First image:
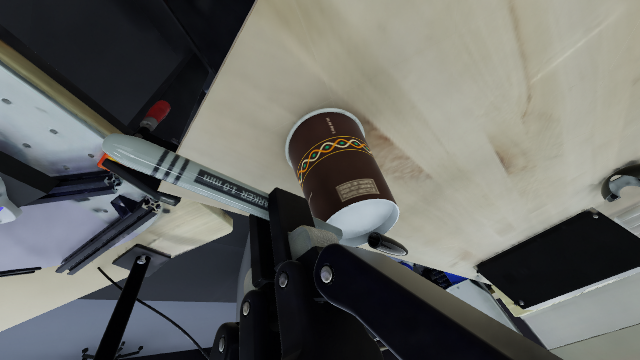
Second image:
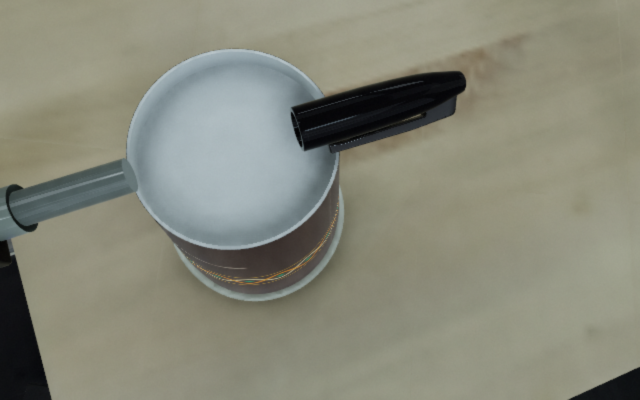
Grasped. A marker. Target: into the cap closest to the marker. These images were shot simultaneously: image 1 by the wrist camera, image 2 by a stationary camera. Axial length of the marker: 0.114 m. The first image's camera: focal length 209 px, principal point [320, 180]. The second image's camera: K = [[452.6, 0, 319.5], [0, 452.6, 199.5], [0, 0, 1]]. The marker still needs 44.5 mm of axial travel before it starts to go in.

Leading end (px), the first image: [337, 235]
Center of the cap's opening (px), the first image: [374, 239]
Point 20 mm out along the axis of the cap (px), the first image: [358, 233]
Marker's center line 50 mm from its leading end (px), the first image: [269, 207]
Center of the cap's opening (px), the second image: [296, 129]
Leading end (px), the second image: [130, 175]
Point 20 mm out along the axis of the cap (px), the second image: [227, 150]
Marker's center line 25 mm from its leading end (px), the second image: [30, 206]
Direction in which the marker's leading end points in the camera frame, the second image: [0.95, -0.31, 0.08]
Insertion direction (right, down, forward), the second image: [0.94, -0.30, 0.13]
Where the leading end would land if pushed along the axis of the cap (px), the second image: [298, 125]
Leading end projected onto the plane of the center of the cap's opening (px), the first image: [376, 248]
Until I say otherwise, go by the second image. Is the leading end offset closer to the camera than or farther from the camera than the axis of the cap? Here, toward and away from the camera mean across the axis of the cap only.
Closer
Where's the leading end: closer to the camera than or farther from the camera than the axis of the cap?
Closer
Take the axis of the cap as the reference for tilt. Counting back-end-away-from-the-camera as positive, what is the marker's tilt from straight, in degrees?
3 degrees
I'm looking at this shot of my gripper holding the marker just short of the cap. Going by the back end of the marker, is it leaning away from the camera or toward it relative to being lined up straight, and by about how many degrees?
Away from the camera, 3°
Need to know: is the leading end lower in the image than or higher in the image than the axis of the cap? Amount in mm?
Higher, 1.0 mm
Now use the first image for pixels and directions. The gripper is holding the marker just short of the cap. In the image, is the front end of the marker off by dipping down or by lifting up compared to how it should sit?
down
